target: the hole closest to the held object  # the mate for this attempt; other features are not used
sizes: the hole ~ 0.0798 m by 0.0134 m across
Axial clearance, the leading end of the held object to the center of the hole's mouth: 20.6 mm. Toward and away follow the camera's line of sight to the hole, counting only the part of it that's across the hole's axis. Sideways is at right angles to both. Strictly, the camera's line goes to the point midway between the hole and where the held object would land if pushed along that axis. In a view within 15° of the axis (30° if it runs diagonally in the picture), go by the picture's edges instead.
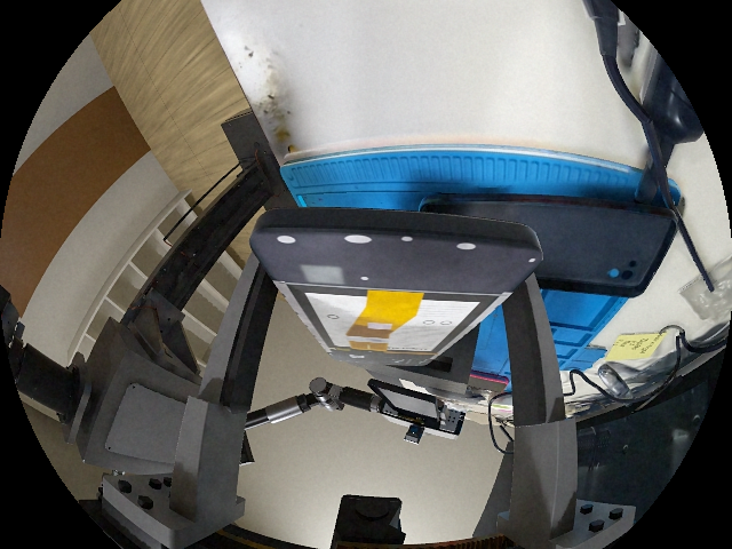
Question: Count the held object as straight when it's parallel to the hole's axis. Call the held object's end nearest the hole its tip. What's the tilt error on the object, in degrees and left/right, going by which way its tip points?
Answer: 9° left
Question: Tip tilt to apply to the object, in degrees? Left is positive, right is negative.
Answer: -9°
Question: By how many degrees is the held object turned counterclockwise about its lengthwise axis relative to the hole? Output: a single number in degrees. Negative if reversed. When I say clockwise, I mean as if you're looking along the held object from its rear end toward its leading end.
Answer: +17
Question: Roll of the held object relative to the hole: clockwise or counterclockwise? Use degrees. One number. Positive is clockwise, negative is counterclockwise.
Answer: -17
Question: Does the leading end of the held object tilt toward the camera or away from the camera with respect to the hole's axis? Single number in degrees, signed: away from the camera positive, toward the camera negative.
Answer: +17
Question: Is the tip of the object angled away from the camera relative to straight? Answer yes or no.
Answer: yes
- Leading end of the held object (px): (379, 359)
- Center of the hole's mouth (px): (407, 355)
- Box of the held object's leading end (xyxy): [338, 352, 420, 366]
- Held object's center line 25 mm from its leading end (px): (381, 354)
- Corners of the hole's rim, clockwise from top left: (368, 339), (453, 358), (449, 372), (363, 351)
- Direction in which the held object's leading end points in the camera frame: [0.02, 0.49, 0.87]
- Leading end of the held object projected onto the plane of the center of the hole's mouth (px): (385, 367)
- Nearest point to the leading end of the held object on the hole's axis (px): (403, 346)
